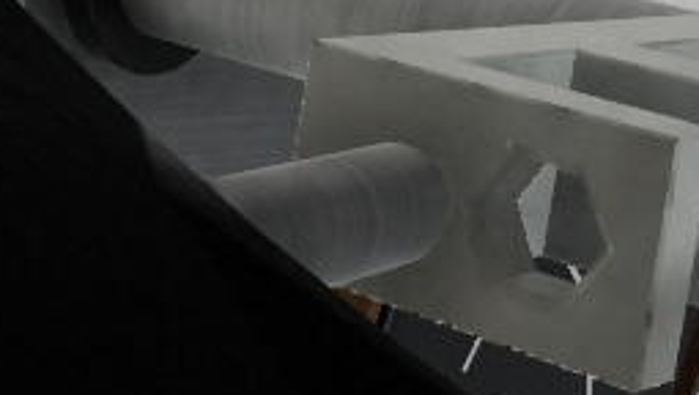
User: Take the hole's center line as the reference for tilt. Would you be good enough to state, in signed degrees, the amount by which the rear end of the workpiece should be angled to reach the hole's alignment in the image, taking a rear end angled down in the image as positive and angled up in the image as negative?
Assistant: -2°

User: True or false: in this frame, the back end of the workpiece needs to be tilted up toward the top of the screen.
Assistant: True

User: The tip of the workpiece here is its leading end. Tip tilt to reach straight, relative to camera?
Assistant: 5° toward the camera.

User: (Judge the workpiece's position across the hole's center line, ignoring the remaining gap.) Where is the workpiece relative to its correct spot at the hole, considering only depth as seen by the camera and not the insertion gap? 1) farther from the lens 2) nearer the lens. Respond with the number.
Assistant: 1

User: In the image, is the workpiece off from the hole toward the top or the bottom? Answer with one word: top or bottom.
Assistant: top
